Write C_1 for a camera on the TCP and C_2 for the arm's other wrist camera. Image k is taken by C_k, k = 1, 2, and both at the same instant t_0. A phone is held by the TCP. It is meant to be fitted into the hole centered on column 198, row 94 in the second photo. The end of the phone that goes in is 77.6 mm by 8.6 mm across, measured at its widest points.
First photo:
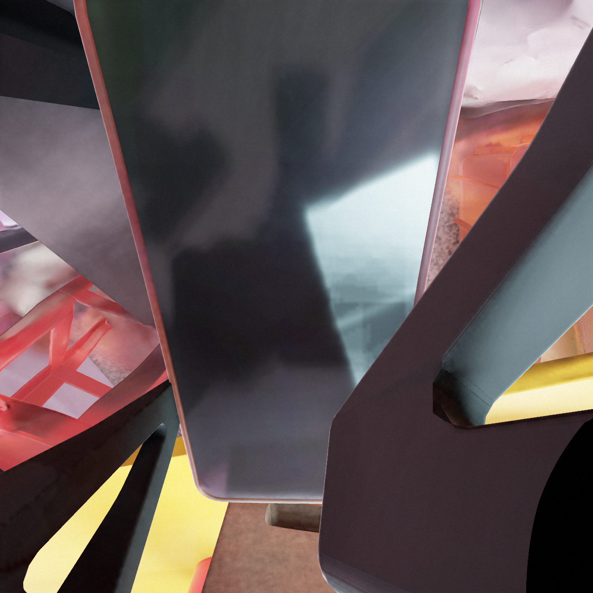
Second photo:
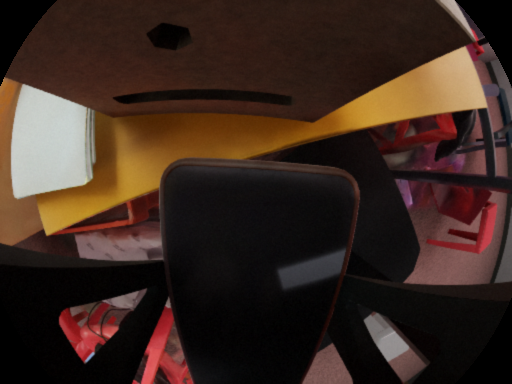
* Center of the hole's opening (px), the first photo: [350, 522]
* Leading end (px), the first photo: [290, 495]
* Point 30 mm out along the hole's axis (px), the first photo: [355, 482]
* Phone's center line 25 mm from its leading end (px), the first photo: [289, 455]
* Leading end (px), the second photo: [263, 160]
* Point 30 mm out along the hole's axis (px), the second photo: [191, 167]
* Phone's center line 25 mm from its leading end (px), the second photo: [258, 228]
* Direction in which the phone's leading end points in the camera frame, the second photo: [0.07, -0.99, -0.12]
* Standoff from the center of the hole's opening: 26.1 mm
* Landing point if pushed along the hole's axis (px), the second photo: [267, 92]
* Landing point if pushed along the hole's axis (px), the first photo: [291, 530]
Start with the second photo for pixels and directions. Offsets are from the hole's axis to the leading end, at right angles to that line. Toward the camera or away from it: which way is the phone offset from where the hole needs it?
Toward
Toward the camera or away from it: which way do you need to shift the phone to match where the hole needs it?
Away
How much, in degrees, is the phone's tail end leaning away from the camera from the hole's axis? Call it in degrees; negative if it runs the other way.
1
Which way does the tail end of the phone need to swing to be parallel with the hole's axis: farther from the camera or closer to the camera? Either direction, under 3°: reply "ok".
ok
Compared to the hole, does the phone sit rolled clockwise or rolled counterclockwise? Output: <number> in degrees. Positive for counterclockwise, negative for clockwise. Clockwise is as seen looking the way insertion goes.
6
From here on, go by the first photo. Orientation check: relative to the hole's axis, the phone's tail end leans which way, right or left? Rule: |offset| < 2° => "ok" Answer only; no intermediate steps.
ok
